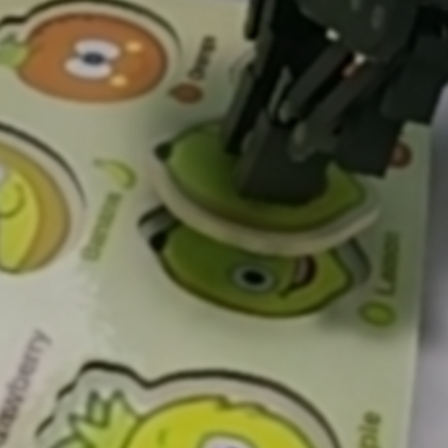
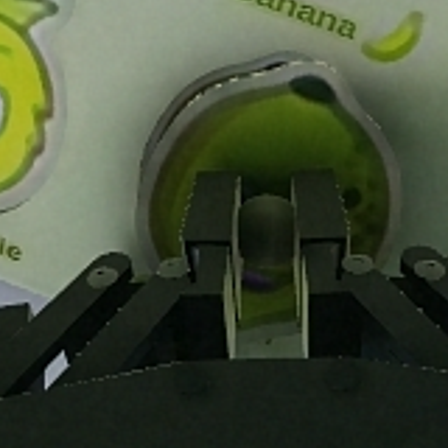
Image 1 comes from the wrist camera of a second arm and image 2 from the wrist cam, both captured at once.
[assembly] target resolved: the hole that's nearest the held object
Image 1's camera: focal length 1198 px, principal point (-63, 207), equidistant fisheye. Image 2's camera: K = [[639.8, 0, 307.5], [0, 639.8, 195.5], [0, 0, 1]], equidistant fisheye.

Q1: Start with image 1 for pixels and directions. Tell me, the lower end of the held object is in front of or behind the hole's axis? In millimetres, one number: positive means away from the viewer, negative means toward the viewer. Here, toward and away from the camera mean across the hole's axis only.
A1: 3

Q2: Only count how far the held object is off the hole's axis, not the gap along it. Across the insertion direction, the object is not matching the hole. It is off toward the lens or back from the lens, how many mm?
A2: Back from the lens, 3 mm.

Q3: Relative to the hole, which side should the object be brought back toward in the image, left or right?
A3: Right

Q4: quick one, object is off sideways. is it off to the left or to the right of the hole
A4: to the left

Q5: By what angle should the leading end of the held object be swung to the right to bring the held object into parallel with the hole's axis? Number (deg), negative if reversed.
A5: 1

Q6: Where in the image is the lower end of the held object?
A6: (261, 185)

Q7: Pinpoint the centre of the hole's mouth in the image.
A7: (256, 244)

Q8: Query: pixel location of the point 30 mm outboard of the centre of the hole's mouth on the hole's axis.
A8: (274, 147)

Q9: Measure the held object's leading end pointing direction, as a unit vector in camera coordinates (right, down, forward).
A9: [0.00, 0.76, 0.65]

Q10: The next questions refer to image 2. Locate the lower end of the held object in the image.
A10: (268, 209)

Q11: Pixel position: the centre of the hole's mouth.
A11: (255, 187)

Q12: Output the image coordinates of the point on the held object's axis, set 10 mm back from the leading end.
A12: (268, 229)

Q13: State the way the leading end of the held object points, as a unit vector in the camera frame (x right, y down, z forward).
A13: [-0.06, -0.33, 0.94]

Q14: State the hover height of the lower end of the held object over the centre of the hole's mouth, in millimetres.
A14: 16

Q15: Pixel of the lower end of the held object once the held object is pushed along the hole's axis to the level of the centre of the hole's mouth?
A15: (268, 184)

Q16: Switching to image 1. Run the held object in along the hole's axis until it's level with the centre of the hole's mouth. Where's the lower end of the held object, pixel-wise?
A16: (251, 236)

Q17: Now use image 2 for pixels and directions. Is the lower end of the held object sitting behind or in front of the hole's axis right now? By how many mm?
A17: 1 mm in front
